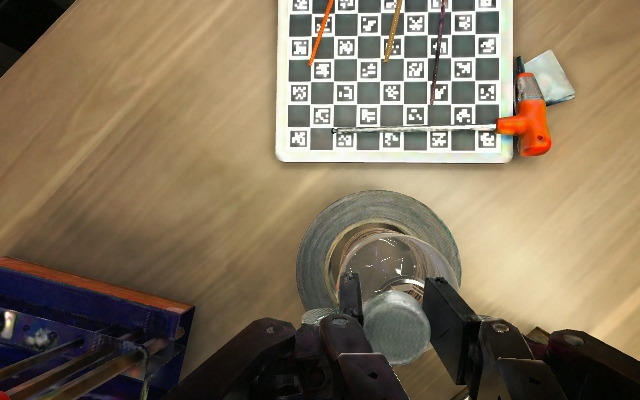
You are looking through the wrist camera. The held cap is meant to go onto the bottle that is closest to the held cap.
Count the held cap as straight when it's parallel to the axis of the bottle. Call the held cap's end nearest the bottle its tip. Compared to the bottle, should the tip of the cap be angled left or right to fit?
Right.
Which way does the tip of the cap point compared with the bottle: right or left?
Left
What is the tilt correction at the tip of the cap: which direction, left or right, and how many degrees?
Right, 5.5°
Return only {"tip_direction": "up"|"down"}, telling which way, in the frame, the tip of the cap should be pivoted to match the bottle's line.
{"tip_direction": "down"}
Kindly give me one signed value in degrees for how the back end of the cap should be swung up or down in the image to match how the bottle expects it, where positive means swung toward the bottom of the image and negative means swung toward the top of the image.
-16.0°
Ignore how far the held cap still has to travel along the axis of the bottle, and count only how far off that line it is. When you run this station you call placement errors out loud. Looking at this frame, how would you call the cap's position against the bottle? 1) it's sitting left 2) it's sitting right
1
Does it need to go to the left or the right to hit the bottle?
right
